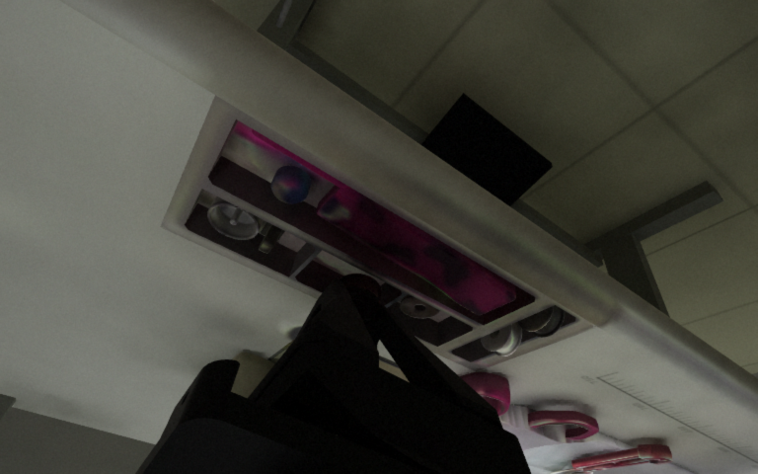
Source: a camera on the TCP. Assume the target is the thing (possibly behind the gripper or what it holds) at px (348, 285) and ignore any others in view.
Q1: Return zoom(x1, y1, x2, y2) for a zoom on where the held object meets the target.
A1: zoom(250, 150, 480, 380)
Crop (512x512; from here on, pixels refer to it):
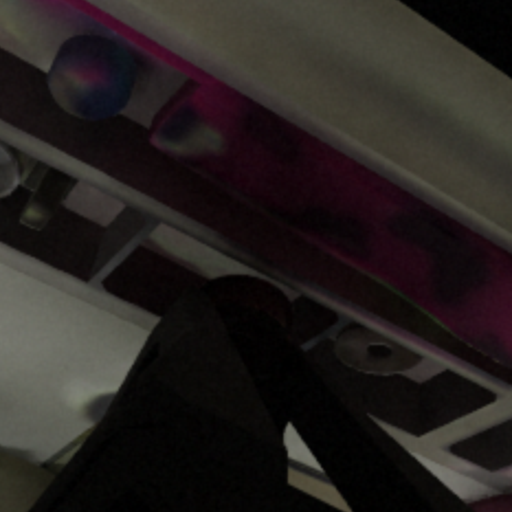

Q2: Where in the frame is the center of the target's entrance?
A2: [219, 301]

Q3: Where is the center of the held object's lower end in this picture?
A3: [242, 312]

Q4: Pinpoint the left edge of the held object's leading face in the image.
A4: [191, 302]

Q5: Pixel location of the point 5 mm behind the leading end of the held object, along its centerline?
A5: [239, 330]

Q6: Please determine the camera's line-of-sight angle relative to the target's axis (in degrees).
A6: 57

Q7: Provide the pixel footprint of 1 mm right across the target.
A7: 4.8

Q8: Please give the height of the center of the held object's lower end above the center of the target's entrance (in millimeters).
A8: 5.3

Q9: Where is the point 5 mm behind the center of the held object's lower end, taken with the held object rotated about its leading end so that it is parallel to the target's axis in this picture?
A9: [238, 333]

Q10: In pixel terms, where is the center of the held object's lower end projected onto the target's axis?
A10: [215, 322]

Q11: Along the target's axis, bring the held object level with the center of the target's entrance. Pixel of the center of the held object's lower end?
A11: [246, 290]

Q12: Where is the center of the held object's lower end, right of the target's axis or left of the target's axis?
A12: Right

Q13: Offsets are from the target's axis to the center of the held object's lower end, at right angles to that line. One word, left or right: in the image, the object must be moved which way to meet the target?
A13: left

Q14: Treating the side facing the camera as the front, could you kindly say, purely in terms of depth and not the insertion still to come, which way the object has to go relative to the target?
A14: Toward the back

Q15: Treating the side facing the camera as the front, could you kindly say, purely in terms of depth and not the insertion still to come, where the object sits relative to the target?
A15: In front of it

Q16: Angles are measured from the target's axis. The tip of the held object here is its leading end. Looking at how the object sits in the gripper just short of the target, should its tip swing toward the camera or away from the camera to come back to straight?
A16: Its tip should swing 11° toward the camera.

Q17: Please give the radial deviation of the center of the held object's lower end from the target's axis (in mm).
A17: 7.7
